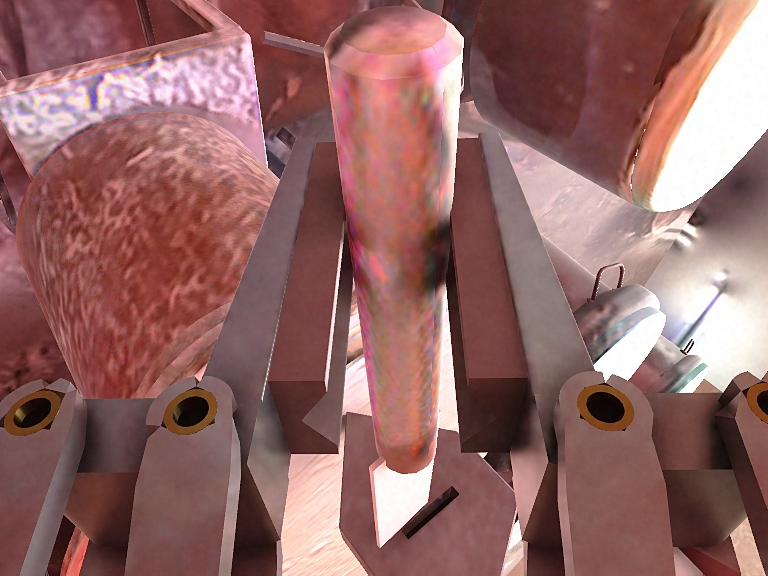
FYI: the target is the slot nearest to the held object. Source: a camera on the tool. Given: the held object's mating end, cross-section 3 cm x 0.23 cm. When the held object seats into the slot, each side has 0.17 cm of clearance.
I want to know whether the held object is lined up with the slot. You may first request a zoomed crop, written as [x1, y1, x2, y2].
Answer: [280, 356, 500, 576]
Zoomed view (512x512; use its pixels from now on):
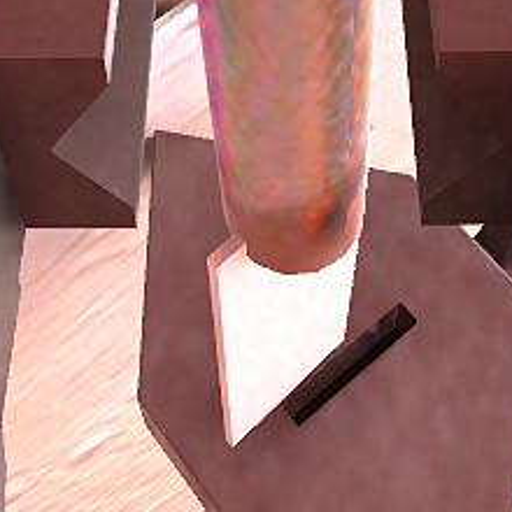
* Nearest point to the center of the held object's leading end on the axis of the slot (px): (353, 340)
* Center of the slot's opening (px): (350, 362)

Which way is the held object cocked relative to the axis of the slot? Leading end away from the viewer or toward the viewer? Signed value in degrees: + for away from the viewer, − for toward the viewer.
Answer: 1
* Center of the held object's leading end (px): (286, 388)
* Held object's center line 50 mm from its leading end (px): (285, 297)

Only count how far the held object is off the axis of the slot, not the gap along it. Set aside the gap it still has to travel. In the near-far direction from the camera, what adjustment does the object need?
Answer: Move it farther from the camera.

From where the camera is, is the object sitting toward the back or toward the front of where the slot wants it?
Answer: front
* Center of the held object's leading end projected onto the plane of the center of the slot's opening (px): (286, 408)

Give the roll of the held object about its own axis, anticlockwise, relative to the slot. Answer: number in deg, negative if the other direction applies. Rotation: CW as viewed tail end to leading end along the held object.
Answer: 3
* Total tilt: 1°
